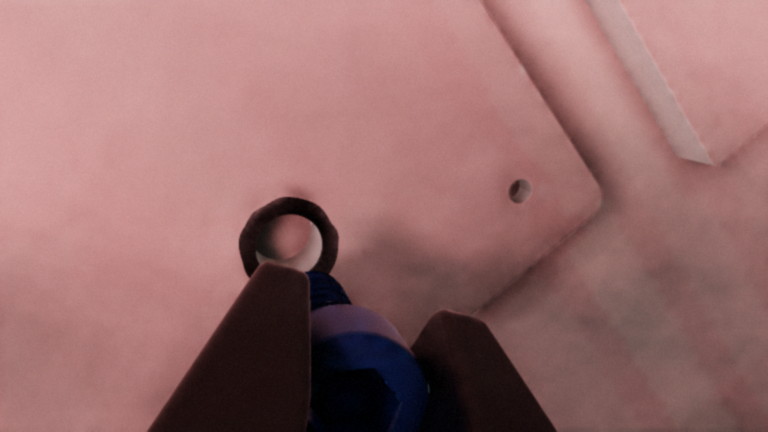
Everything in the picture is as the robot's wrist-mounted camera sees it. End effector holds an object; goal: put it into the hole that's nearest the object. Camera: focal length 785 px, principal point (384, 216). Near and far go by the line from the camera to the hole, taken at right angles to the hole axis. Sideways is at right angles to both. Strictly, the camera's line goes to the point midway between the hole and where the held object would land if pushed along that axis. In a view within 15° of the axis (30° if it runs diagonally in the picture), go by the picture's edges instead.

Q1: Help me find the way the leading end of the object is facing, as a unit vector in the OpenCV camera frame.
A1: [-0.21, -0.19, 0.96]
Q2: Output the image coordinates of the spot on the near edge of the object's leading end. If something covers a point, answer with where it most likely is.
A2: (293, 273)
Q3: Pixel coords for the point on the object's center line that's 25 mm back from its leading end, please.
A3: (347, 395)
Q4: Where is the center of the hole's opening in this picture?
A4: (289, 247)
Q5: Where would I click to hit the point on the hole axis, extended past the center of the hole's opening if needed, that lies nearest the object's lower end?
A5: (308, 282)
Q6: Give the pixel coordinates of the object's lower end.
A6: (310, 304)
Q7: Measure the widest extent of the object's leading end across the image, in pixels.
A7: 73 px
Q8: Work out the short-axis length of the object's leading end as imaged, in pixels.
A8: 68 px
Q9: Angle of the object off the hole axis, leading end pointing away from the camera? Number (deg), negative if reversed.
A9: 2.4
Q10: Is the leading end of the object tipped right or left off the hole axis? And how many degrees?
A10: right, 1.4°
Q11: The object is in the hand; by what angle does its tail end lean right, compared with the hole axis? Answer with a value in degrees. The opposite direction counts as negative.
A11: -1.4
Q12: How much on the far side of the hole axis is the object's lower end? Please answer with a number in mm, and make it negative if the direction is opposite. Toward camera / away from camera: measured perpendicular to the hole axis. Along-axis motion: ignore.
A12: 2.3
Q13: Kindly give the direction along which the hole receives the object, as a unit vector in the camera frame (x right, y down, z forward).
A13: [-0.25, -0.21, 0.94]
